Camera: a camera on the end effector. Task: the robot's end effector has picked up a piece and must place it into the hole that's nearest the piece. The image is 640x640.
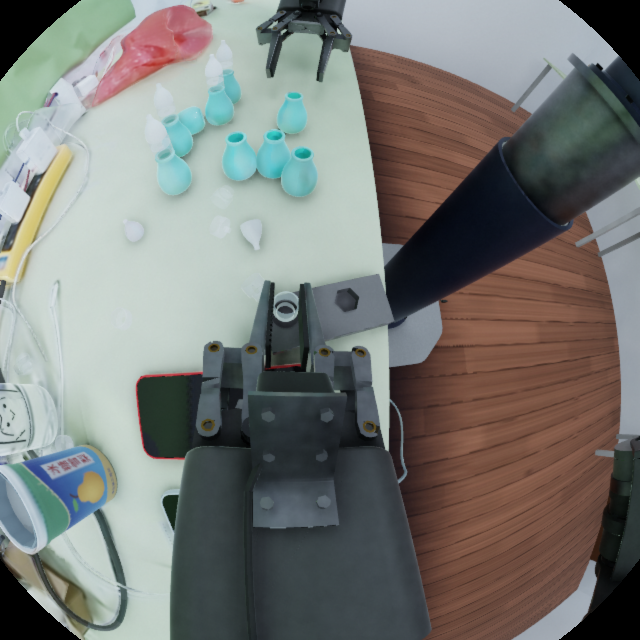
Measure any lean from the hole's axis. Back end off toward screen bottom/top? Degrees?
Toward screen top, 13°
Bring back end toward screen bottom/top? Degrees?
Toward screen bottom, 13°
